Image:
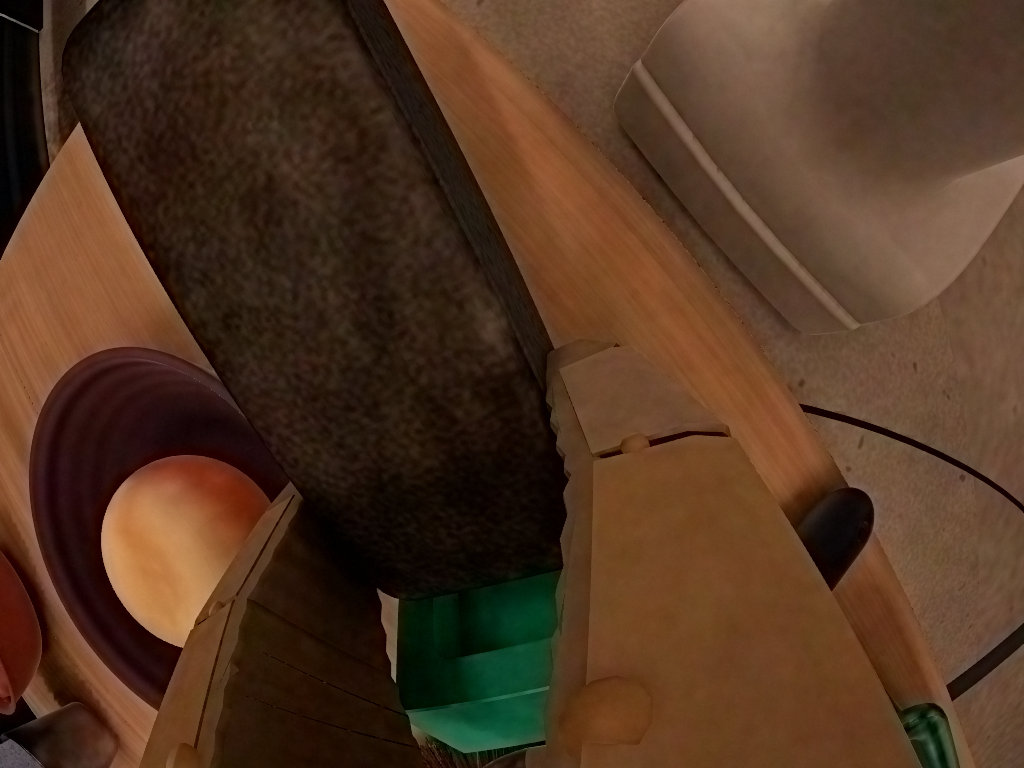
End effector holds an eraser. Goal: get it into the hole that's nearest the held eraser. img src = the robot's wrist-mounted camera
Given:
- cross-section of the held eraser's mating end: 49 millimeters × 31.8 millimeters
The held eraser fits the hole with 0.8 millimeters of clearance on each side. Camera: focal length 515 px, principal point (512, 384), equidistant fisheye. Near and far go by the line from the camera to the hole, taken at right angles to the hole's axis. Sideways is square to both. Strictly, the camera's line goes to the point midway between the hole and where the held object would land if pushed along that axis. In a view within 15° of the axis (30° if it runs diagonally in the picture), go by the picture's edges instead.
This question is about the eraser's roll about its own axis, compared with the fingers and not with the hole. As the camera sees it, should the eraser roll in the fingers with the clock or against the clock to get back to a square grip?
against the clock
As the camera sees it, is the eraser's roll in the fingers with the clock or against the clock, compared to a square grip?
with the clock
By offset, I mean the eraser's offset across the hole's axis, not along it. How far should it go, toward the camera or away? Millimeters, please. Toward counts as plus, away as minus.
+1.5 mm
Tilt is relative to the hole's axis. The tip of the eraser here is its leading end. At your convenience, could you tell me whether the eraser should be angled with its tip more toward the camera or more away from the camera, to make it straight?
Away
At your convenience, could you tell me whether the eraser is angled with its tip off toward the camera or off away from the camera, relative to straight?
Toward
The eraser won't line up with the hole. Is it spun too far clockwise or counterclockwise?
It's spun 6° too far clockwise.
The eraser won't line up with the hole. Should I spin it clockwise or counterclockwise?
Spin it 6° counterclockwise.
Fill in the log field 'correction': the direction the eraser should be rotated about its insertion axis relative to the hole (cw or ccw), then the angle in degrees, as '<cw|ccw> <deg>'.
ccw 6
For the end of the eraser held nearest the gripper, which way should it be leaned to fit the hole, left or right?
right
